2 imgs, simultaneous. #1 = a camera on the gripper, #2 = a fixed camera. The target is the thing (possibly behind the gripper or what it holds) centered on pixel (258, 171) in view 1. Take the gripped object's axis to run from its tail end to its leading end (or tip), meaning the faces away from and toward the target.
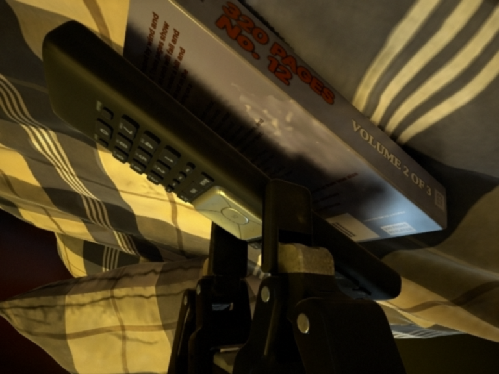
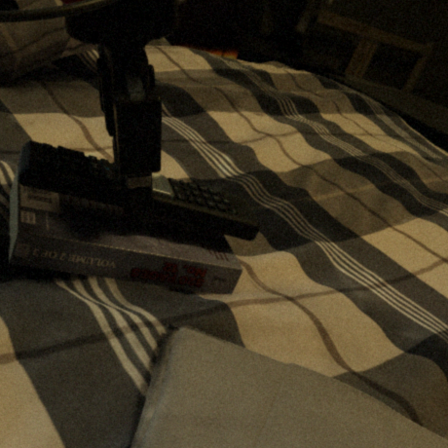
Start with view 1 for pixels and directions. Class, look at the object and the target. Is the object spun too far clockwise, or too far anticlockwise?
clockwise
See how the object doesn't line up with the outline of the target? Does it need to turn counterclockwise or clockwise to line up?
counterclockwise
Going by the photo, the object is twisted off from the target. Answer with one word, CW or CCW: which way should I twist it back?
CCW
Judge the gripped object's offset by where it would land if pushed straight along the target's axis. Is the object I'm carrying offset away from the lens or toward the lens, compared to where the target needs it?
It's offset toward the lens.
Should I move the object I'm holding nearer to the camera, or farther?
I should move it farther.
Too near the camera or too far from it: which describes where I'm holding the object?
Too near the camera.
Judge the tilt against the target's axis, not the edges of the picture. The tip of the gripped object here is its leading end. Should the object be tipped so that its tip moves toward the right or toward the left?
Its tip should move toward the left.
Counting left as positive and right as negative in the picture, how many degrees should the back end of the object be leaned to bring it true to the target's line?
-1.7°
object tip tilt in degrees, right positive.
1.7
